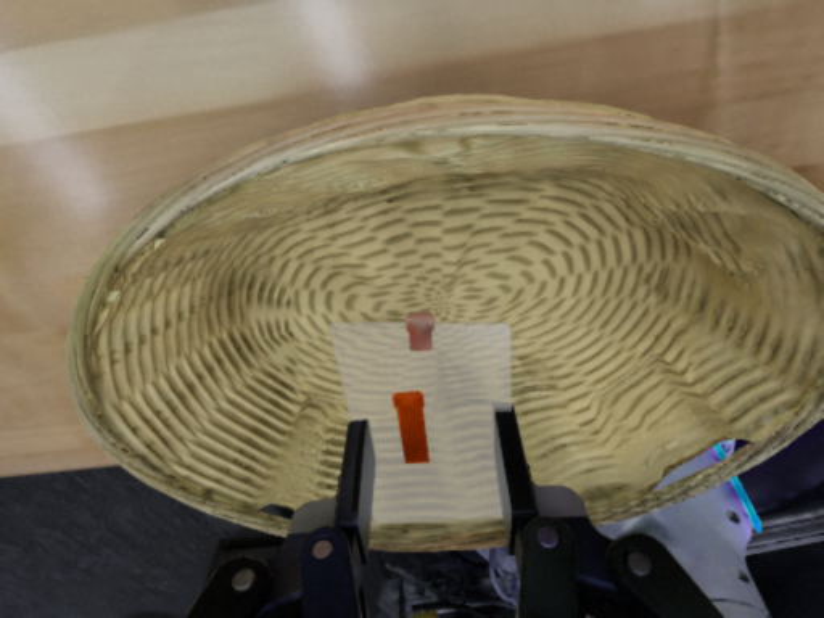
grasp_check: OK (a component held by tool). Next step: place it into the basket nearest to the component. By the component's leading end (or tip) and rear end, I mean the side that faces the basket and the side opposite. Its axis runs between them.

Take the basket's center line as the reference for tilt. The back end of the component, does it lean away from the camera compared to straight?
No
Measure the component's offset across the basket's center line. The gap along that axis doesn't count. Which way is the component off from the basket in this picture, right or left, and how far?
Left, 4.2 mm
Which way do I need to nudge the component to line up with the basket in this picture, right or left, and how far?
Right, 4.2 mm
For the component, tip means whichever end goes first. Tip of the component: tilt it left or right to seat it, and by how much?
Left by 2°
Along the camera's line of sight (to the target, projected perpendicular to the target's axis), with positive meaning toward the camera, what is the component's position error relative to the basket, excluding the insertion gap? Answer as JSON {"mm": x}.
{"mm": -11.8}
